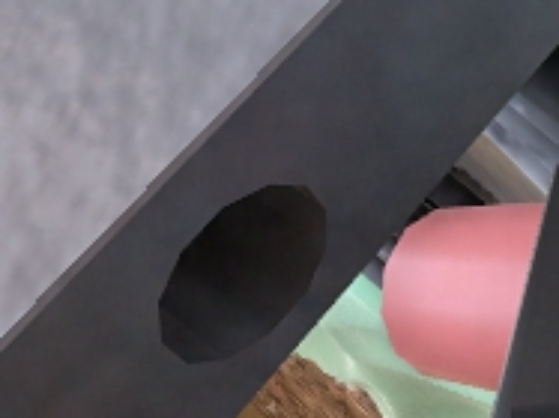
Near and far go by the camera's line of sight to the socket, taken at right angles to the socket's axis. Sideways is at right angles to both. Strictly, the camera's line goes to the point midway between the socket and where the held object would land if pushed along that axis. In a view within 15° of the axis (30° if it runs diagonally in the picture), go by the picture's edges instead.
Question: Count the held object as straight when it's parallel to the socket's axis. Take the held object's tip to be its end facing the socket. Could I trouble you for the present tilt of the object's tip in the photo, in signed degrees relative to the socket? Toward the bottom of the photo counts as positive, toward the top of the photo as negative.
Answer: +19°

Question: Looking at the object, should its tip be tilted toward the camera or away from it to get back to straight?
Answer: toward

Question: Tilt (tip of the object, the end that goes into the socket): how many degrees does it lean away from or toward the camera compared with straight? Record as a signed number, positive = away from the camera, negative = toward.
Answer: 22°

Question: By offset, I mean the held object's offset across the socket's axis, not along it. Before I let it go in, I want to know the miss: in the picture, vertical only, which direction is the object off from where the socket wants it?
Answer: Up
